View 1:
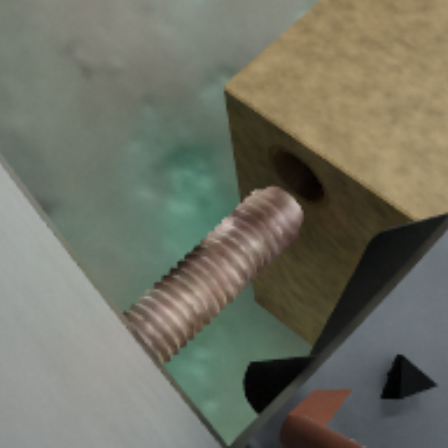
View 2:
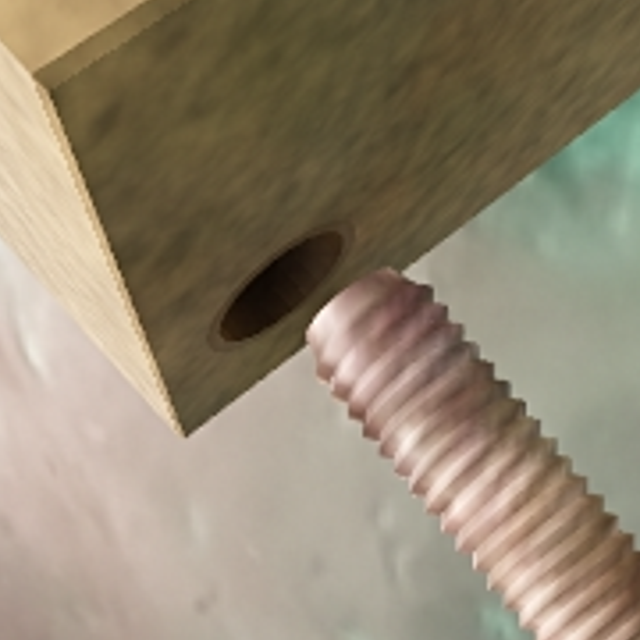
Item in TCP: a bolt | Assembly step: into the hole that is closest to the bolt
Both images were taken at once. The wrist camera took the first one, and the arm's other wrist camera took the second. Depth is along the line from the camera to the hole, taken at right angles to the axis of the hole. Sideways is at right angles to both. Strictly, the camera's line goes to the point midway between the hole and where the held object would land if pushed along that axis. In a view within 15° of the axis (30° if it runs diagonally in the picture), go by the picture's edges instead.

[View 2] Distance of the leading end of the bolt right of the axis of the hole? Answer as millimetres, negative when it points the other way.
3.1
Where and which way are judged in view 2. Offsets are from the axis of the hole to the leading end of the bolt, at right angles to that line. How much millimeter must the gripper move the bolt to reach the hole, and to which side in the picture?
3.1 mm to the left
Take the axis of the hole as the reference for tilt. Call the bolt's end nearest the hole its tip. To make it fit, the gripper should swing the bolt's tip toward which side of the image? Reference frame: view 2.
Left
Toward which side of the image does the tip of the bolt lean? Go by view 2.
Right
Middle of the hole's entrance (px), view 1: (298, 176)
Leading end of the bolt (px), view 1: (285, 204)
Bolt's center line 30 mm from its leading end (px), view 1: (170, 314)
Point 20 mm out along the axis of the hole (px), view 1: (222, 249)
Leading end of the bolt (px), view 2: (352, 306)
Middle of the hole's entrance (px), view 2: (282, 287)
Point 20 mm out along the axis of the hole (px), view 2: (451, 476)
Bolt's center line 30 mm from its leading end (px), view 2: (592, 598)
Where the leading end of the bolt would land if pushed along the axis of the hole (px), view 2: (312, 261)
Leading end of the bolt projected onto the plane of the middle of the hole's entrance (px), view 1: (302, 188)
